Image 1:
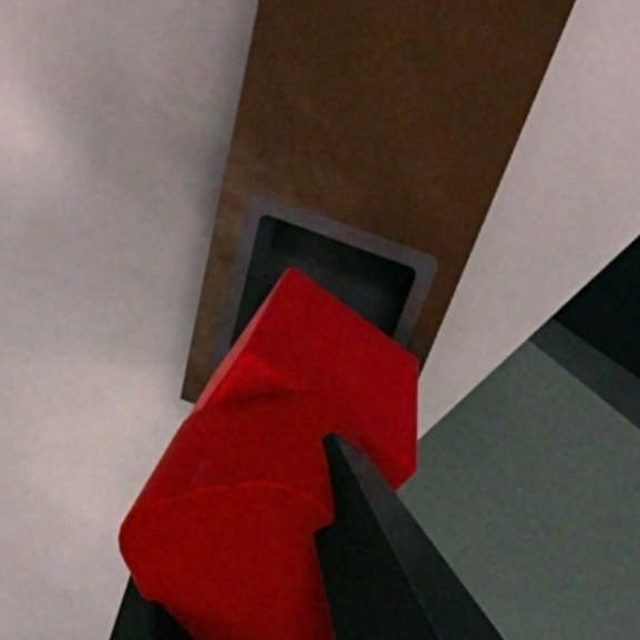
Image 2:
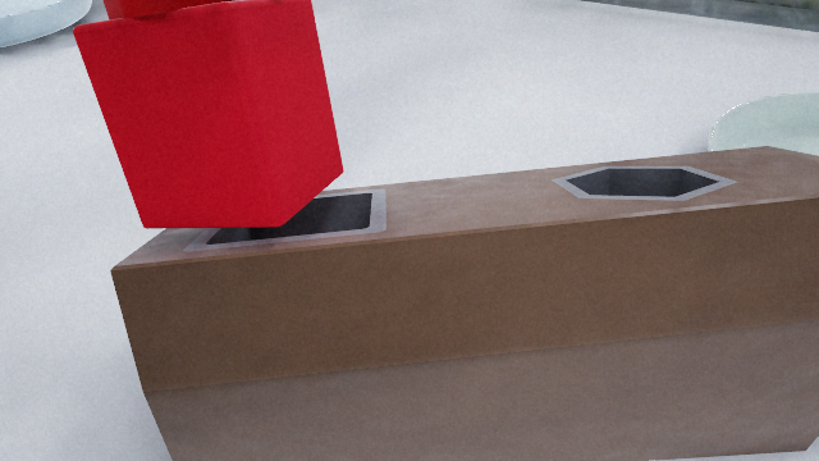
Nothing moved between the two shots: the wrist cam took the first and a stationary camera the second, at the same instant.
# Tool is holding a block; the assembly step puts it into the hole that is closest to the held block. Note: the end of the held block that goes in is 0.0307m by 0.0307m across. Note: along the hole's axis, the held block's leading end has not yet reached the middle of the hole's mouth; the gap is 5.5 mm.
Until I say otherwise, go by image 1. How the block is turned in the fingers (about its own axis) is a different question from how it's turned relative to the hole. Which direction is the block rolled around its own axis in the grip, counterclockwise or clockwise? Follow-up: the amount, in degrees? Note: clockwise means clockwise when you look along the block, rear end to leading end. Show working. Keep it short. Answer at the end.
Across its leading end, its midline runs from x=246, y=326 to x=372, y=413
Square in the fingers, that would run from x=266, y=307 to x=352, y=428
So it's rolled about 21° counterclockwise
Answer: counterclockwise, 21°
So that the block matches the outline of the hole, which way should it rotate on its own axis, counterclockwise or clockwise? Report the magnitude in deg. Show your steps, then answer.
Across its leading end, its midline runs from x=246, y=326 to x=372, y=413
Matched to the hole, that would run from x=237, y=347 to x=384, y=394
So it's rolled about 19° clockwise
Answer: counterclockwise, 19°
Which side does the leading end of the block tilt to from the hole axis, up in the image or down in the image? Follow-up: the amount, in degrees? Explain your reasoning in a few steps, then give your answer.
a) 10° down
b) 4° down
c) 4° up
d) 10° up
Leading end at x=311, y=371
50 mm back along its center line: x=259, y=536
If it were straight, that would be at x=221, y=509
The difference has a component of 24.2 px down in the image
At about 6.13 px/mm, that's 24.2 / 6.13 = 3.9 mm
Its rear end leans asin(3.9 / 50) = 4° that way, so its leading end points up in the image
Answer: c
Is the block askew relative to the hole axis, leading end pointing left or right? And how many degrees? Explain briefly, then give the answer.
Leading end at x=311, y=371
50 mm back along its center line: x=259, y=536
If it were straight, that would be at x=221, y=509
The difference has a component of 35.4 px right
At about 7.13 px/mm, that's 35.4 / 7.13 = 5.0 mm
Its rear end leans asin(5.0 / 50) = 6° that way, so its leading end points left
Answer: left, 6°
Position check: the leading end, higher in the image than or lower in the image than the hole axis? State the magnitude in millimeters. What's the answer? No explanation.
lower, 9.2 mm
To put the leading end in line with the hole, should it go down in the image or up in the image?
up
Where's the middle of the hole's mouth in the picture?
x=315, y=317
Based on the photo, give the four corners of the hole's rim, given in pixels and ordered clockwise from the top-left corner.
x=261, y=212, x=418, y=269, x=364, y=411, x=227, y=359
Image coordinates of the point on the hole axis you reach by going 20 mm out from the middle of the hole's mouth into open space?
x=288, y=352
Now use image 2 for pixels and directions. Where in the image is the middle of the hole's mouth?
x=299, y=215
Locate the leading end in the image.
x=251, y=198
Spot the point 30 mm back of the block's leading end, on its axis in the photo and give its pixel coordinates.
x=211, y=48
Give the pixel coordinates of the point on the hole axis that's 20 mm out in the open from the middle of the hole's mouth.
x=284, y=122
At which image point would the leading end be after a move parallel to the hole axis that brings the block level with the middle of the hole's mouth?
x=255, y=223
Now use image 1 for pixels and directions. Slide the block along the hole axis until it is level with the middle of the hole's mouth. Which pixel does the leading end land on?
x=317, y=361
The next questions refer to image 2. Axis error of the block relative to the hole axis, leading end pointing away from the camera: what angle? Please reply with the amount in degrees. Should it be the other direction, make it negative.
+6
